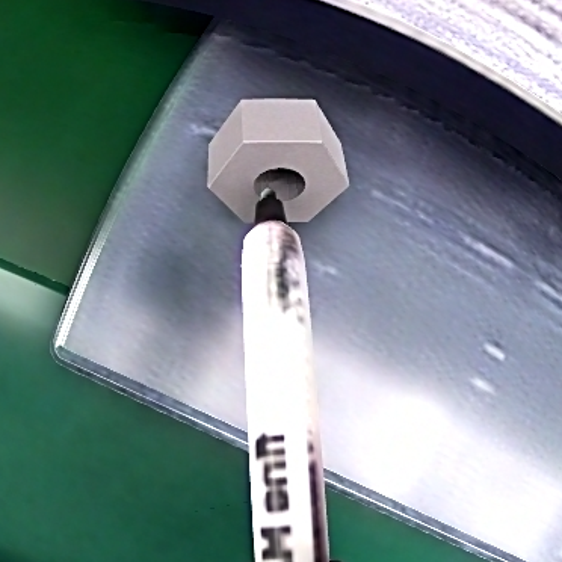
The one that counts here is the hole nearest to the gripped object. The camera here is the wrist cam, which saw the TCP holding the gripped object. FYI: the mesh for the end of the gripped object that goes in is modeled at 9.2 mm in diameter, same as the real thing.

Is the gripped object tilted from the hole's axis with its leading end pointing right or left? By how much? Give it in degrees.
0.1° right

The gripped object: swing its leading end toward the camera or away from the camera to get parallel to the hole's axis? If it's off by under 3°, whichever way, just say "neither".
neither

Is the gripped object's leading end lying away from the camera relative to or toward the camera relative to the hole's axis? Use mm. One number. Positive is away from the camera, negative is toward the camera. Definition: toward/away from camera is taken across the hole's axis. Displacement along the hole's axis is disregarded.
-1.7

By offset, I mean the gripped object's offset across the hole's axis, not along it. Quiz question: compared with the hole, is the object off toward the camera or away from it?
Toward it

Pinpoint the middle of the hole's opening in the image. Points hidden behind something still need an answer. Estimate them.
(279, 185)

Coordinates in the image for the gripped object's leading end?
(268, 189)

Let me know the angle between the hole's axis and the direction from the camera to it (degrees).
46.9

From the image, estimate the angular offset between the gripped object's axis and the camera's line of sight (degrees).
47.9

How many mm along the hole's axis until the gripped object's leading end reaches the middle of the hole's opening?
3.0 mm

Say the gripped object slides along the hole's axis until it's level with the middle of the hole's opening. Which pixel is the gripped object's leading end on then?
(267, 182)
